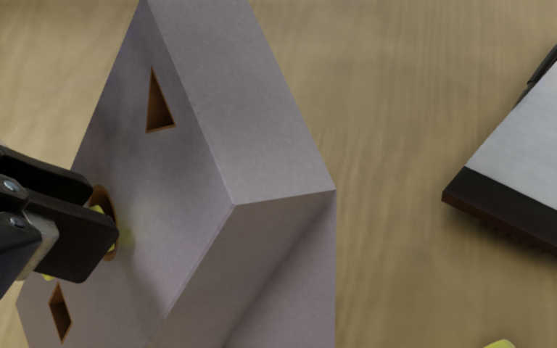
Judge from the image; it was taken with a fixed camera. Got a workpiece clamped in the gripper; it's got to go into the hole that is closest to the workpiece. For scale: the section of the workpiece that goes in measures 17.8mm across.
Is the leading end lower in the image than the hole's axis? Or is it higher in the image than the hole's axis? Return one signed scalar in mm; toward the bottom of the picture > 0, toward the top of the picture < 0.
+1
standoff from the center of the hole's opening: 4 mm
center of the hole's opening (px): (102, 223)
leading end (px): (105, 227)
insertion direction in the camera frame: [0.86, -0.12, 0.50]
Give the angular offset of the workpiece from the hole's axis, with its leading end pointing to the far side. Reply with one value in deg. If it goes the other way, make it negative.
-9
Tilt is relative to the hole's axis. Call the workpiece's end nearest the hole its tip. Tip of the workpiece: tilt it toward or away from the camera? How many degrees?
Away, 9°
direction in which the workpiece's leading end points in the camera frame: [0.87, -0.33, 0.36]
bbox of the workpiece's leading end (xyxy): [95, 204, 114, 249]
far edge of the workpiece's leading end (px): (99, 227)
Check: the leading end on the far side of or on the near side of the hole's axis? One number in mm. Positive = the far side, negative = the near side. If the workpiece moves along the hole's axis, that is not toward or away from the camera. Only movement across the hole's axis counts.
-12
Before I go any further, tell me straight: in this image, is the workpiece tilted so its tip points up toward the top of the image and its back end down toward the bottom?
Yes
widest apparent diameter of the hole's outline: 68 px
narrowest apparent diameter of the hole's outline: 25 px
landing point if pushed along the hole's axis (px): (117, 225)
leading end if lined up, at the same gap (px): (90, 225)
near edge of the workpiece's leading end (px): (110, 227)
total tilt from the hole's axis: 14 deg
